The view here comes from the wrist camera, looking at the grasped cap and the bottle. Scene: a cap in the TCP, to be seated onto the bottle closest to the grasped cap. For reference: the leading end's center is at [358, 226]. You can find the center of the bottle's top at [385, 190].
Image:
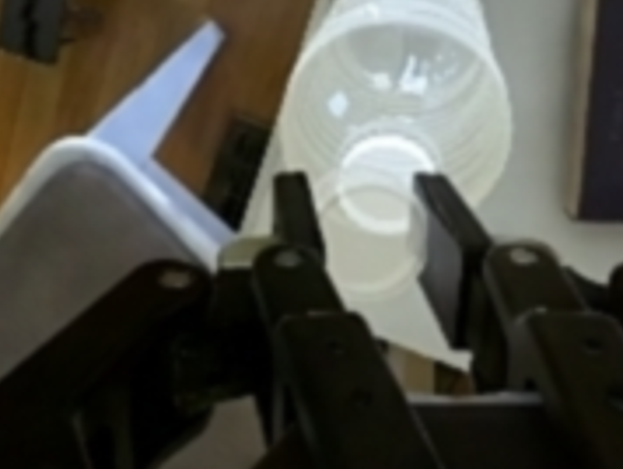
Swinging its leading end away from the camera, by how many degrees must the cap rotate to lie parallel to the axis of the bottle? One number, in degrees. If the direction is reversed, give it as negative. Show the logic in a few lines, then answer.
Leading end at [358, 226]
10 mm back along its center line: [367, 240]
If it were straight, that would be at [354, 247]
The difference has a component of 8.4 px toward the camera
At about 4.25 px/mm, that's 8.4 / 4.25 = 2.0 mm
Its tail end leans asin(2.0 / 10) = 12° that way, so its leading end points away from the camera
So: -12
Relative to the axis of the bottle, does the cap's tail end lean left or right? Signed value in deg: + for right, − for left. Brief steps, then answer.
Leading end at [358, 226]
10 mm back along its center line: [367, 240]
If it were straight, that would be at [354, 247]
The difference has a component of 11.4 px right
At about 4.89 px/mm, that's 11.4 / 4.89 = 2.3 mm
Its tail end leans asin(2.3 / 10) = 13° that way, so its leading end points left
So: 13
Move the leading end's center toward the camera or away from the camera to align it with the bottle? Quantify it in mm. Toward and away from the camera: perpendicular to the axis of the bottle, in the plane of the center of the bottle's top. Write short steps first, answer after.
Leading end at [358, 226], bottle at [385, 190]
Gap along the axis ≈ 7.9 mm
Pushed straight on, it lands at [361, 210]
Its miss has a component of 23.8 px away from the camera
Scale that way ≈ 3.97 px/mm
Offset = 23.8 / 3.97 = 6.0 mm
So: Toward, 6.0 mm
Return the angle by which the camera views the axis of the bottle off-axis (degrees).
24°
